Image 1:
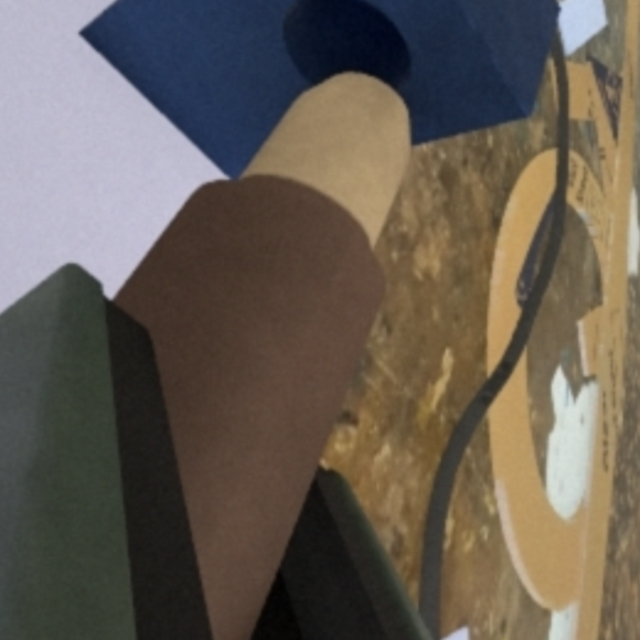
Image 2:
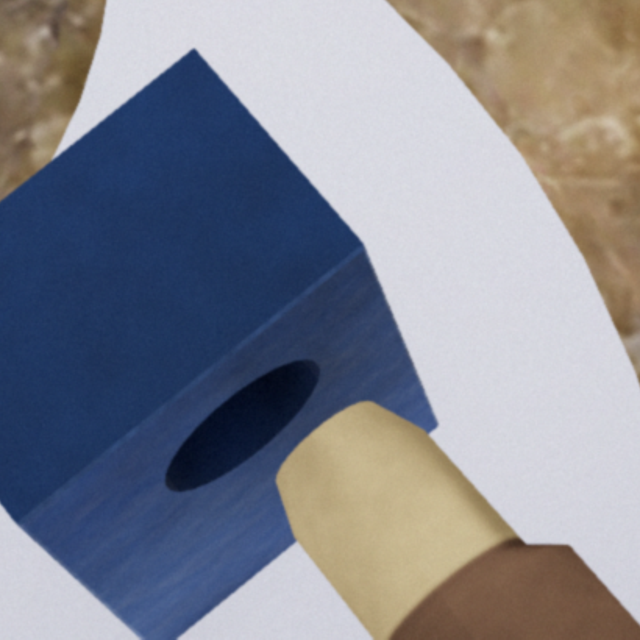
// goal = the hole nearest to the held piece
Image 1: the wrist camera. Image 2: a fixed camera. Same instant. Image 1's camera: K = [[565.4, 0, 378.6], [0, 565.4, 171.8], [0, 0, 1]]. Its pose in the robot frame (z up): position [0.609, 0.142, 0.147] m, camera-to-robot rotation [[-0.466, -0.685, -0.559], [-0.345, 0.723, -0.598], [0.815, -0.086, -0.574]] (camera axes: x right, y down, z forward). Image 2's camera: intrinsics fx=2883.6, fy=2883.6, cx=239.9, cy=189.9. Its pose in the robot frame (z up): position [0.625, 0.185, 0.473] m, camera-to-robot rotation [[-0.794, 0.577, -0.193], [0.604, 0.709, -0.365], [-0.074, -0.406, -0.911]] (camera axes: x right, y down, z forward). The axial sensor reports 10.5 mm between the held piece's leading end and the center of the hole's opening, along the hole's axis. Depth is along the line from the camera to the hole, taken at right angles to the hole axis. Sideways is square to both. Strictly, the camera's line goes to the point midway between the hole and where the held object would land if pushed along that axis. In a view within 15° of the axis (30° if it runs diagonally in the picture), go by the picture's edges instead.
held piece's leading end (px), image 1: (367, 106)
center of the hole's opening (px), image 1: (345, 53)
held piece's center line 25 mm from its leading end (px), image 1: (313, 204)
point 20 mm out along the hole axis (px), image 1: (304, 118)
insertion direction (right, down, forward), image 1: [0.35, -0.72, 0.60]
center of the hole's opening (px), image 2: (243, 426)
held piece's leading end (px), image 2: (321, 438)
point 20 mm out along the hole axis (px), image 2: (327, 529)
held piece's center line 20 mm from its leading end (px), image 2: (409, 543)
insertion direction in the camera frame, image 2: [-0.60, -0.71, 0.36]
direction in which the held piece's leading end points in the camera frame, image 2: [-0.61, -0.71, 0.35]
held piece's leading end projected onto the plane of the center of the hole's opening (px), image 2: (276, 384)
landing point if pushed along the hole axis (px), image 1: (385, 72)
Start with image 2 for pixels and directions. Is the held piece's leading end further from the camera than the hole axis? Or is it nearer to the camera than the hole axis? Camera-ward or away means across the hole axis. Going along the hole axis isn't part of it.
nearer
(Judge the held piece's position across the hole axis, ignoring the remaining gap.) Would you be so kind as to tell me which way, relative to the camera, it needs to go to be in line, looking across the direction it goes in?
Away from the camera
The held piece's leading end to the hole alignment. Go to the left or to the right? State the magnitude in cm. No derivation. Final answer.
0.76 cm left
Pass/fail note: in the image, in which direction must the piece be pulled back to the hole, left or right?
Left
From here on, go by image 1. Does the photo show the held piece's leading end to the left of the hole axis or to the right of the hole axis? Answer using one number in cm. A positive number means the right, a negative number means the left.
+0.90
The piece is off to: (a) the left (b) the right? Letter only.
b
